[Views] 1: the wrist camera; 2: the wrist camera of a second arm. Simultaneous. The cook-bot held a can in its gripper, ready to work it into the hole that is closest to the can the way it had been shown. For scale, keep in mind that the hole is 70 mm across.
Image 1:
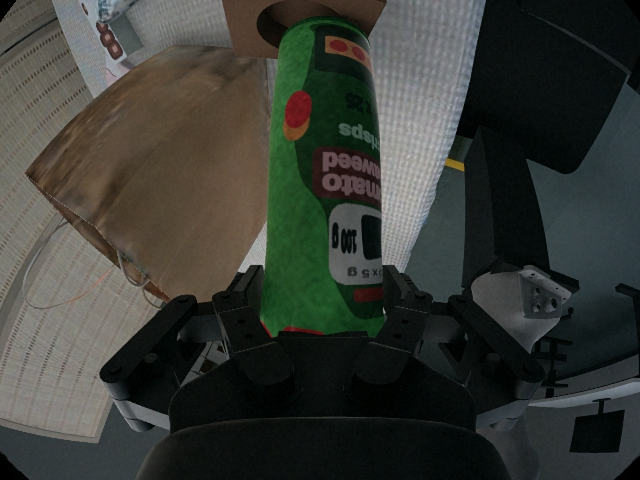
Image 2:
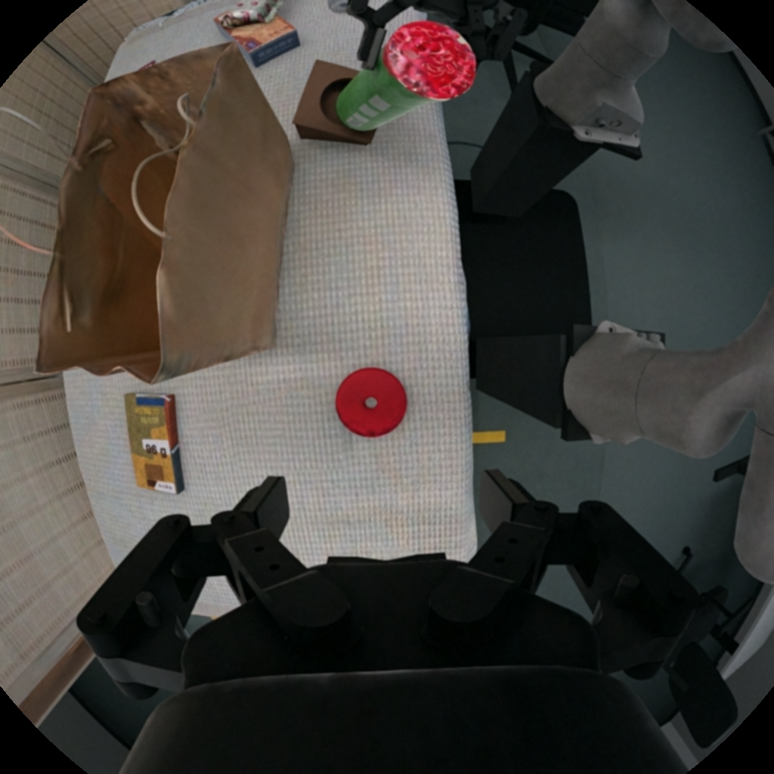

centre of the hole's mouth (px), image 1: (302, 30)
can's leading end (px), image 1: (324, 48)
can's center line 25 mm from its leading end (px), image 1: (324, 70)
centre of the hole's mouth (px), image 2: (347, 101)
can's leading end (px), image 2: (361, 107)
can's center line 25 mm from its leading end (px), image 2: (367, 103)
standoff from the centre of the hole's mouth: 11.9 mm
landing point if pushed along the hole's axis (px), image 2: (360, 108)
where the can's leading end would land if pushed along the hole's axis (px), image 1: (326, 37)
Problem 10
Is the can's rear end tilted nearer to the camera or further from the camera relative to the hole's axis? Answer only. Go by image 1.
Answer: nearer
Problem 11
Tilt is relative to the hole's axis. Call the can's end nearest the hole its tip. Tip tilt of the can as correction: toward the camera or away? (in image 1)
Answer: As correction, the tip should be tilted 10° toward the camera.
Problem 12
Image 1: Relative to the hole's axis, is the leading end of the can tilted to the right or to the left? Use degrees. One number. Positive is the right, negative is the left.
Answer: -5
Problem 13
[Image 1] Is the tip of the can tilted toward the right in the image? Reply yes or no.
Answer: no
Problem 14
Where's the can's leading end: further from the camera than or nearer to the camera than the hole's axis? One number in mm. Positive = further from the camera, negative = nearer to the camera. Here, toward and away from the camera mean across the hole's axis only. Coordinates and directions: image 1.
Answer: 3.5
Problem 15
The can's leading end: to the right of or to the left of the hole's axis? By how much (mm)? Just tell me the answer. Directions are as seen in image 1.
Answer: 19.5 mm right
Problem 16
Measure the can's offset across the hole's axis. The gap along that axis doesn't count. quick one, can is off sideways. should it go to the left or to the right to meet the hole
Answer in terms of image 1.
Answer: to the left
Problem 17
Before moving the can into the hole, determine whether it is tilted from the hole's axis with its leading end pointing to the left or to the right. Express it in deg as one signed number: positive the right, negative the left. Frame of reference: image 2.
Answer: -8
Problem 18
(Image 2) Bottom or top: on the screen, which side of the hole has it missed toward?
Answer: bottom
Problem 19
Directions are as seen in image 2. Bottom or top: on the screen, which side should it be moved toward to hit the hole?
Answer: top
